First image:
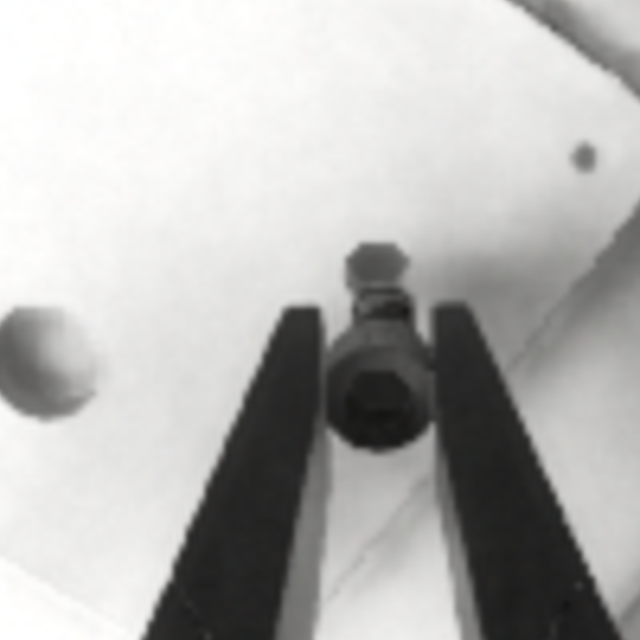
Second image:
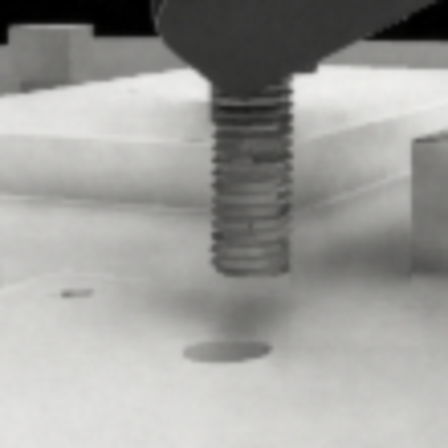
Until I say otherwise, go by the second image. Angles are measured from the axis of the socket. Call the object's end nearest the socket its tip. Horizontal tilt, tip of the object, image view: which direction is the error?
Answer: Left
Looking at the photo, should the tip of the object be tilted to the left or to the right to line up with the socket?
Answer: To the right.
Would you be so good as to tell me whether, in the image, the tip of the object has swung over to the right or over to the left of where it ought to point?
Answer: It has swung 2° over to the left.
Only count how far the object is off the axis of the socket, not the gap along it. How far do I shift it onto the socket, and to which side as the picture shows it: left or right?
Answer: 2.6 mm to the left
